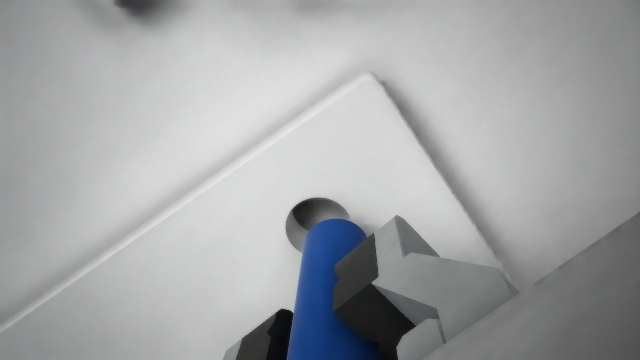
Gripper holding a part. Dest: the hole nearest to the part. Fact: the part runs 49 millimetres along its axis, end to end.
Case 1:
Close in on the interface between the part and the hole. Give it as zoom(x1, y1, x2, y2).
zoom(140, 70, 430, 360)
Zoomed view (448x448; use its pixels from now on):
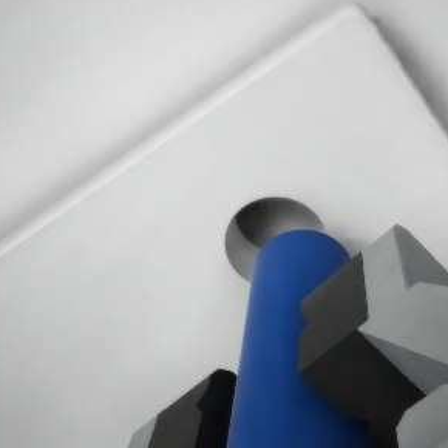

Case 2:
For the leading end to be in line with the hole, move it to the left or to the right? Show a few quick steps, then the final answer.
Leading end at (303, 273), hole at (276, 245)
Gap along the axis ≈ 6.3 mm
Pushed straight in, it lands at (304, 255)
Its miss has a component of 28.3 px to the right
Scale that way ≈ 6.1 px/mm
Offset = 28.3 / 6.1 = 4.6 mm
Answer: Left

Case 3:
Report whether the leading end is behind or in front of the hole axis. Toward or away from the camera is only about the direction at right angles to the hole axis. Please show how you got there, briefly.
Leading end at (303, 273), hole at (276, 245)
Gap along the axis ≈ 6.3 mm
Pushed straight in, it lands at (304, 255)
Its miss has a component of 7.8 px away from the viewer
Scale that way ≈ 5.46 px/mm
Offset = 7.8 / 5.46 = 1.4 mm
Answer: Behind
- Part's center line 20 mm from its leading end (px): (302, 349)
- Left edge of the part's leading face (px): (253, 270)
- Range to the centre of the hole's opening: 12.0 cm
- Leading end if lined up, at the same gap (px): (274, 263)
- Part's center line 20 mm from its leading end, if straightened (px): (301, 348)
